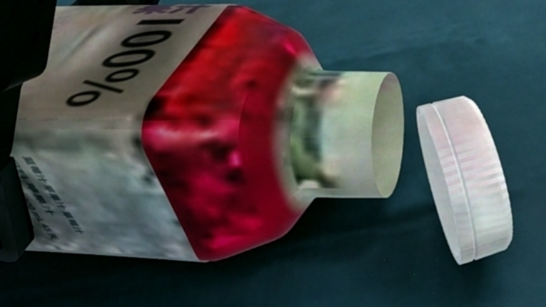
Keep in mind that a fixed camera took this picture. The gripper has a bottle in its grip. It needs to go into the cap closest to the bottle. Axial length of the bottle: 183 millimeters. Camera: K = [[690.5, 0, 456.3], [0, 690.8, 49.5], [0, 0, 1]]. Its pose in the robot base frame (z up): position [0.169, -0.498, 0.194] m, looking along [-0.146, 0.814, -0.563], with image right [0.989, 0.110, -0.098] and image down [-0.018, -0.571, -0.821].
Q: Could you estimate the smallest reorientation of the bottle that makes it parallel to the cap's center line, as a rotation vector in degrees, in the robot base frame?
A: [0, 0, 24]
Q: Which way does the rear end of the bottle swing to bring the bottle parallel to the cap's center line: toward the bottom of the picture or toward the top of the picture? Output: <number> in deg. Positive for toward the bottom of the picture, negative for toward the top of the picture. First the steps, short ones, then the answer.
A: Leading end at (390, 134)
50 mm back along its center line: (217, 131)
If it were straight, that would be at (199, 183)
The difference has a component of 50.6 px toward the top of the picture
At about 3.74 px/mm, that's 50.6 / 3.74 = 13.5 mm
Its rear end leans asin(13.5 / 50) = 16° that way, so its leading end points toward the bottom of the picture
Final answer: +16
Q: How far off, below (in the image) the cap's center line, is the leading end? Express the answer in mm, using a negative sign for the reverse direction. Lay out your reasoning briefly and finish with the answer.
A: Leading end at (390, 134), cap at (438, 184)
Gap along the axis ≈ 7.6 mm
Pushed straight in, it lands at (418, 127)
Its miss has a component of 60.1 px toward the top of the picture
Scale that way ≈ 3.93 px/mm
Offset = 60.1 / 3.93 = 15.3 mm
Final answer: -15.3
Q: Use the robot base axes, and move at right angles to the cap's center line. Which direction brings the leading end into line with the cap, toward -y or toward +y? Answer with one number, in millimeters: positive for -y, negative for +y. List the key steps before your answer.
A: Move toward the bottom of the picture ≈ 15.3 mm, along [0.25, -0.63, -0.74]
Move further from the camera ≈ -14.9 mm, along [-0.28, 0.68, -0.68]
y: 15.3 × -0.63 + -14.9 × 0.68 = -19.8 mm
Final answer: +19.8
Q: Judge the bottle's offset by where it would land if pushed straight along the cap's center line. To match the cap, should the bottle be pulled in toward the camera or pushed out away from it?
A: Pulled in
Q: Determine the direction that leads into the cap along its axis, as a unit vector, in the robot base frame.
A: [0.93, 0.37, 0.00]
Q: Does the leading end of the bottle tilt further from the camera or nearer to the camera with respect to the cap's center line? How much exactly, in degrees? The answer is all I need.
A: nearer, 18°
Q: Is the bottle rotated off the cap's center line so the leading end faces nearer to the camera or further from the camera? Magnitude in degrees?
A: nearer, 18°
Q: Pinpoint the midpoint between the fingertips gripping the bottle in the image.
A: (57, 156)
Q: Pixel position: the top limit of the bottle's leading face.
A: (391, 71)
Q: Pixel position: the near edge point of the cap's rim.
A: (446, 185)
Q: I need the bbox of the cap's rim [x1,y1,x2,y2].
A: [419, 114, 458, 255]
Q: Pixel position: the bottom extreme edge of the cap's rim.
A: (456, 255)
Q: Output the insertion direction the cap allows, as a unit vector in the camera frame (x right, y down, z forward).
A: [0.96, -0.23, 0.17]
